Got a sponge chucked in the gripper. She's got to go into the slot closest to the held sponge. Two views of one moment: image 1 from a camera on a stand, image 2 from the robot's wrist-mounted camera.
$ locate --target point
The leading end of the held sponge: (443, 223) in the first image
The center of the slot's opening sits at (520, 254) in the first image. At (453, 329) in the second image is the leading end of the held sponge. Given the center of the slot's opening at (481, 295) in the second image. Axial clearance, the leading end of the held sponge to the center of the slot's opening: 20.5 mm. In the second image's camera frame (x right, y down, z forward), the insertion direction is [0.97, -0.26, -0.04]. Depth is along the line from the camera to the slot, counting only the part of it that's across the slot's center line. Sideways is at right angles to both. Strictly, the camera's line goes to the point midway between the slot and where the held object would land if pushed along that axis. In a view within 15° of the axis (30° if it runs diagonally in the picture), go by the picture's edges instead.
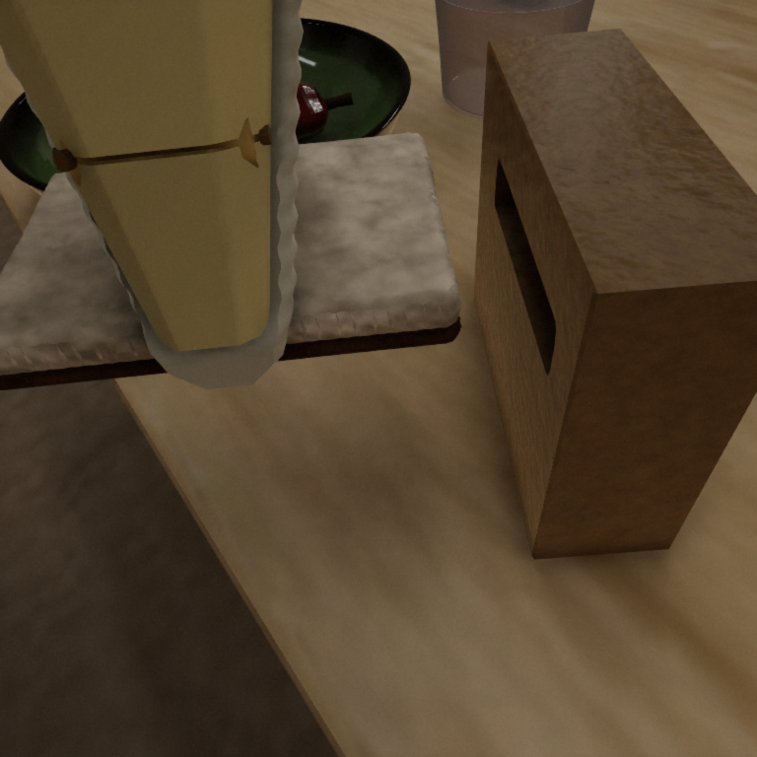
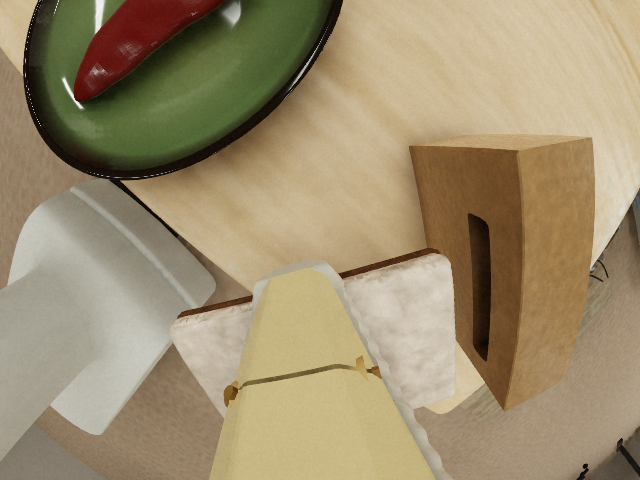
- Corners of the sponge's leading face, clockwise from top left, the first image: (426, 131), (466, 292), (465, 339), (427, 174)
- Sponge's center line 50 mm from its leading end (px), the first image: (242, 246)
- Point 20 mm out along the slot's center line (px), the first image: (444, 260)
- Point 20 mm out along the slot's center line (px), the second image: (441, 309)
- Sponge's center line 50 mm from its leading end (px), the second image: (332, 364)
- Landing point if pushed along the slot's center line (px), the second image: (495, 313)
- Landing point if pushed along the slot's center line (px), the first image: (526, 216)
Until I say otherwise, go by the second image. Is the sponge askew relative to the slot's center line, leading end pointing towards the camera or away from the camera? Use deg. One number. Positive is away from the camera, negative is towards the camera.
-1
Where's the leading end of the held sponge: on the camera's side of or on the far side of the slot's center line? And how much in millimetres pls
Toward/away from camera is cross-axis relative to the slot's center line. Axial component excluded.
Camera's side, 8.7 mm
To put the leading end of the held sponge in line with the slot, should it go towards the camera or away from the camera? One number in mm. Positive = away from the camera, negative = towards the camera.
8.7
